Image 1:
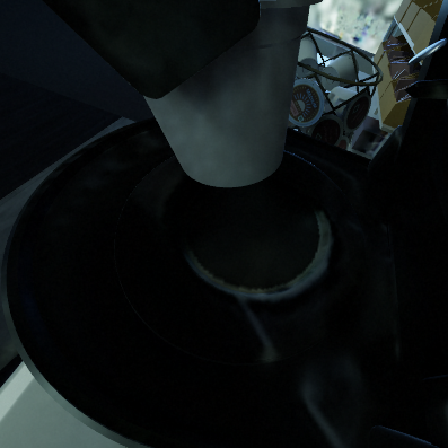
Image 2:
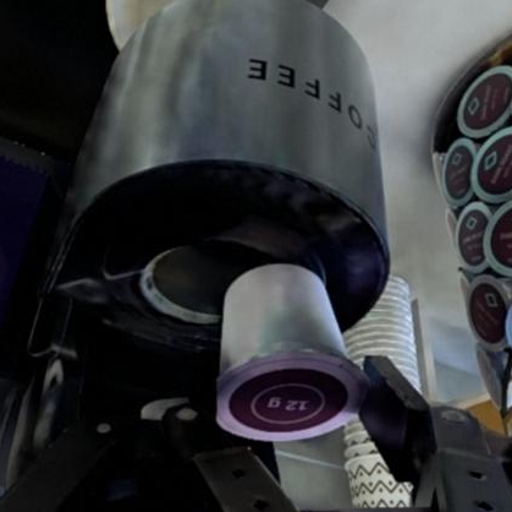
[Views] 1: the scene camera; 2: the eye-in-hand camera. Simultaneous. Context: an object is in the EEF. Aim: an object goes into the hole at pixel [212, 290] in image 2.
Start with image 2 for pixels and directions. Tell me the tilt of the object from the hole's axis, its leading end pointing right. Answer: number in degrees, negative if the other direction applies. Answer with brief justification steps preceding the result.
Leading end at (274, 299)
30 mm back along its center line: (283, 366)
If it were straight, that would be at (272, 374)
The difference has a component of 9.6 px right
At about 3.01 px/mm, that's 9.6 / 3.01 = 3.2 mm
Its rear end leans asin(3.2 / 30) = 6° that way, so its leading end points left
=> -6
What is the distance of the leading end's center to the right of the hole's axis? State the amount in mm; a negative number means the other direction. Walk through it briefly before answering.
Leading end at (274, 299), hole at (212, 290)
Gap along the axis ≈ 7.2 mm
Pushed straight in, it lands at (275, 283)
Its miss has a component of 61.8 px right
Scale that way ≈ 2.64 px/mm
Offset = 61.8 / 2.64 = 23.4 mm
=> 23.4
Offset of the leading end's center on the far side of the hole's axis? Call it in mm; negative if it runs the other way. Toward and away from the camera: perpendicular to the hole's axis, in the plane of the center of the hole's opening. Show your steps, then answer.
Image 2: leading end at (274, 299), hole at (212, 290)
Image 1: leading end at (233, 154), hole at (259, 216)
Let g be the gap along the axis, d the offset away from image 2's camera, and s the offset to the right in image 2
s ≈ 23.5 mm
In image 2 it looks 1.1 mm out along the axis: 0.83 g + 0.55 d - 0.04 s = 1.1
In image 1 it looks -15.7 mm across the axis (right is positive): 0.92 d - 0.39 s = -15.7
Solving: g = 7.2 mm, d = -7.1 mm
=> -7.1
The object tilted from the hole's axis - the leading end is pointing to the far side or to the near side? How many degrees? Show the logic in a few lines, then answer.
If it were straight, the object would be seen about 57° from end-on
It's seen about 47° from end-on
Its rear end leans 57 - 47 = 10° to the near side, so its leading end points to the far side
=> far side, 10 degrees
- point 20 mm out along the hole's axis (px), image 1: (271, 177)
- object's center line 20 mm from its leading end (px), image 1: (224, 98)
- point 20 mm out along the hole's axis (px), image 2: (208, 335)
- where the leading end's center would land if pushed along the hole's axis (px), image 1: (232, 168)
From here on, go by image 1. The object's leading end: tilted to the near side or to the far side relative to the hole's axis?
near side
